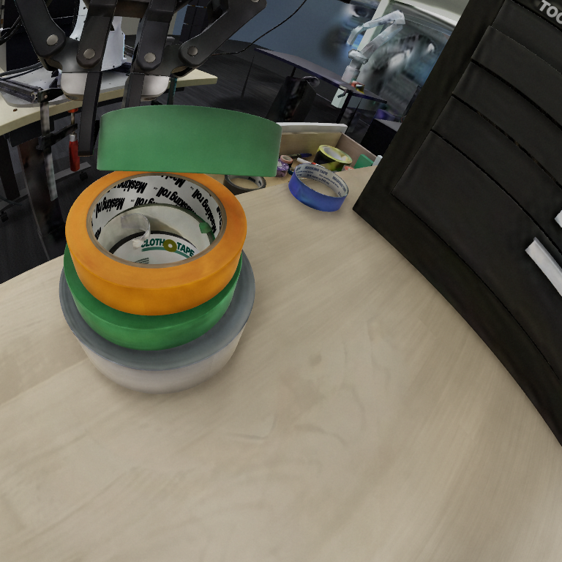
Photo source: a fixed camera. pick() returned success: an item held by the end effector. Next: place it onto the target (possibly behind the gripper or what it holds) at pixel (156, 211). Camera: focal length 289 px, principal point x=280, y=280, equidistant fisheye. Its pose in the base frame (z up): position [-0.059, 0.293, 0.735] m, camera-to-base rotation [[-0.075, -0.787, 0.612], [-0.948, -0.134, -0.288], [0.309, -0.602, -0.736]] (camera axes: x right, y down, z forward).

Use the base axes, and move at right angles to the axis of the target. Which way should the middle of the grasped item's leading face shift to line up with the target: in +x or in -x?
-x

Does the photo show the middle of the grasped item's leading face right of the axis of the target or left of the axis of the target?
Right

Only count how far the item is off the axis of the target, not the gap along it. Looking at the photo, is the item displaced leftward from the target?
No

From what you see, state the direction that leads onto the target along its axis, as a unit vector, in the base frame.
[0.00, 0.00, -1.00]

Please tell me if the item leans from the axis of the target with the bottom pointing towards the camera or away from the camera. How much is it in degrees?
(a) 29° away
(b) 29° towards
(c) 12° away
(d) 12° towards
b

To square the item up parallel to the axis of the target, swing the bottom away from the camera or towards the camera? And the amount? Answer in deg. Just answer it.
29° away

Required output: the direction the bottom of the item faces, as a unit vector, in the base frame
[-0.48, -0.11, -0.87]

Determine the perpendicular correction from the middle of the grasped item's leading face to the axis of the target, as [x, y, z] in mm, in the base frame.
[-3.7, 14.0, 0.0]

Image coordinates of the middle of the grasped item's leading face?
x=186, y=168

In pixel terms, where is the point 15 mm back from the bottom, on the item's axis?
x=189, y=140

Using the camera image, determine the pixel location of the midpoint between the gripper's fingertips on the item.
x=107, y=152

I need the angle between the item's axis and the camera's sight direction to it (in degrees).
88

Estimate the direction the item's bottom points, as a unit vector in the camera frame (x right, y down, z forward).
[-0.13, 0.92, 0.38]

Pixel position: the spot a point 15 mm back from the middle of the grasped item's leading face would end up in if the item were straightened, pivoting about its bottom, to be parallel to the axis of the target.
x=190, y=143

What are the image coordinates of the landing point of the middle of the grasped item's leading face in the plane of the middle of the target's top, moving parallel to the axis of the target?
x=181, y=211

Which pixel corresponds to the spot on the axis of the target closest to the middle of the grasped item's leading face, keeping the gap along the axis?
x=158, y=168

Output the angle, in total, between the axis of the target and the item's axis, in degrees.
29
